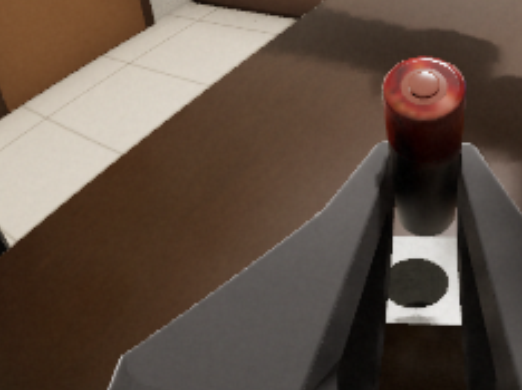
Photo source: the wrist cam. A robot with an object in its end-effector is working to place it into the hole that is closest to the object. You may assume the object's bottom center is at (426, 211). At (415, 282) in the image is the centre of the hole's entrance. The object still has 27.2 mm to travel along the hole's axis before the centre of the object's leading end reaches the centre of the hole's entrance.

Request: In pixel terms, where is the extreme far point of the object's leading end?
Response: (424, 185)
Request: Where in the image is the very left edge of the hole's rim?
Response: (381, 283)
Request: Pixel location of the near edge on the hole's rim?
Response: (416, 308)
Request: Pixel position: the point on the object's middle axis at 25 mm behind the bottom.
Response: (425, 159)
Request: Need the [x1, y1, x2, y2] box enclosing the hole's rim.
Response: [381, 258, 449, 308]
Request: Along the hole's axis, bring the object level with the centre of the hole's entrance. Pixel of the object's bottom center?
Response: (428, 281)
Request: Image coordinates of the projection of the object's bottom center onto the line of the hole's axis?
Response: (411, 212)
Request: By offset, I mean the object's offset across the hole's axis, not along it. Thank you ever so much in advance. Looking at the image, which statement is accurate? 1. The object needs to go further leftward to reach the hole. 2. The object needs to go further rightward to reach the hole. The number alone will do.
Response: 1
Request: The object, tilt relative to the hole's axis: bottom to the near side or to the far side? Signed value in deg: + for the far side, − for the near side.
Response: 21.0
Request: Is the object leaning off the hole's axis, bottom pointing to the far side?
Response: Yes
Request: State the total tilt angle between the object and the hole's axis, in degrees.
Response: 21.0 deg
